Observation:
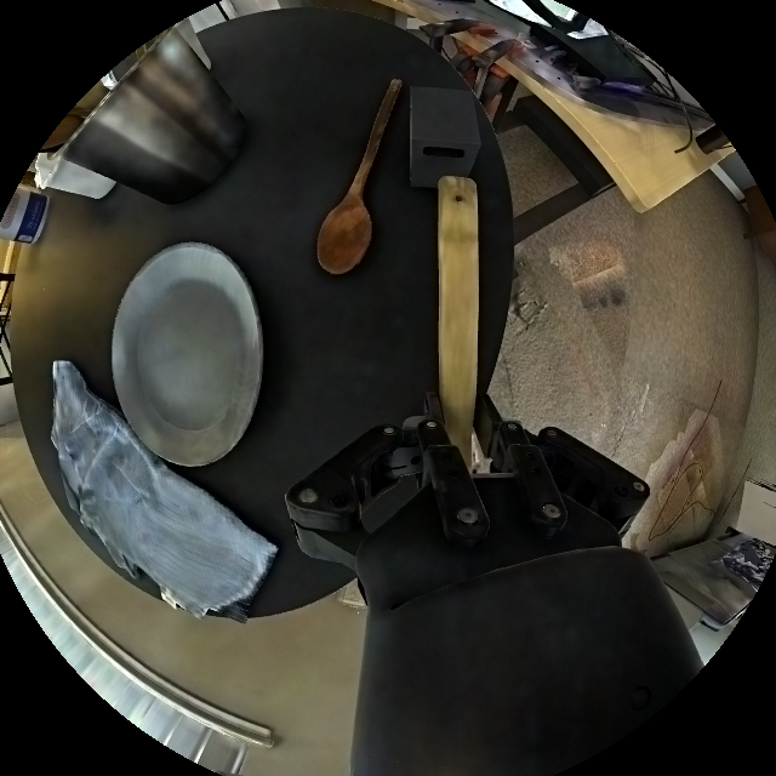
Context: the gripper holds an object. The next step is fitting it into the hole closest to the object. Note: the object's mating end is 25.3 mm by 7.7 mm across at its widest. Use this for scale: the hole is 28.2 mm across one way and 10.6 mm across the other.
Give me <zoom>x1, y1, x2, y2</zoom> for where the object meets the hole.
<zoom>370, 140, 560, 330</zoom>
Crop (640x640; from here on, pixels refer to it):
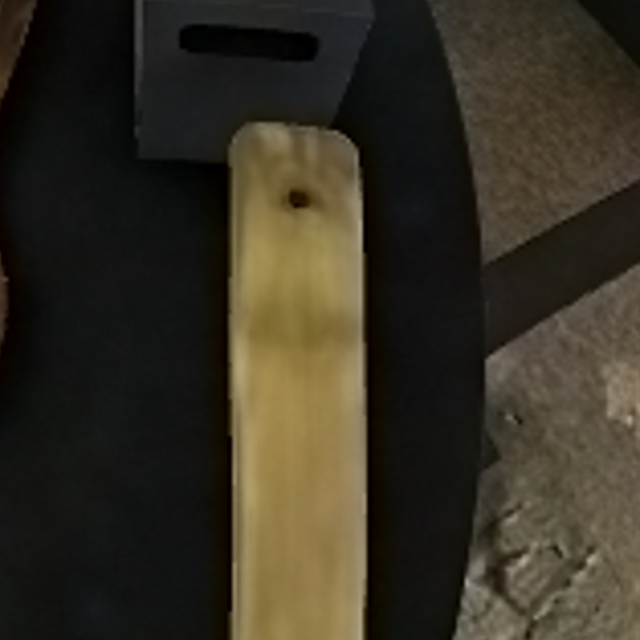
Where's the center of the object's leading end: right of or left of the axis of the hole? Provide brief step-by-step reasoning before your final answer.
Leading end at (294, 131), hole at (249, 42)
Gap along the axis ≈ 20.0 mm
Pushed straight in, it lands at (287, 55)
Its miss has a component of 37.2 px right
Scale that way ≈ 5.05 px/mm
Offset = 37.2 / 5.05 = 7.4 mm
=> right
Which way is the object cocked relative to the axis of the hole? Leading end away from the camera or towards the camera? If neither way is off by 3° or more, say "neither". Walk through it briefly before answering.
Leading end at (294, 131)
50 mm back along its center line: (304, 351)
If it were straight, that would be at (306, 358)
The difference has a component of 6.7 px towards the camera
At about 1.89 px/mm, that's 6.7 / 1.89 = 3.5 mm
Its back end leans asin(3.5 / 50) = 4° that way, so its leading end points away from the camera
=> away
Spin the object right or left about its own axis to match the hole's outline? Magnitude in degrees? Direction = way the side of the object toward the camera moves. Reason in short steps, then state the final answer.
Across its leading end, its midline runs from (242, 125) to (344, 138)
Matched to the hole, that would run from (242, 126) to (344, 137)
So it's rolled about 2° right
=> left, 2°
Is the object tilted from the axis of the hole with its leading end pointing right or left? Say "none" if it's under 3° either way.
none
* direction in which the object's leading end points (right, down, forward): [0.04, -1.00, -0.07]
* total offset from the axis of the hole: 8.7 mm
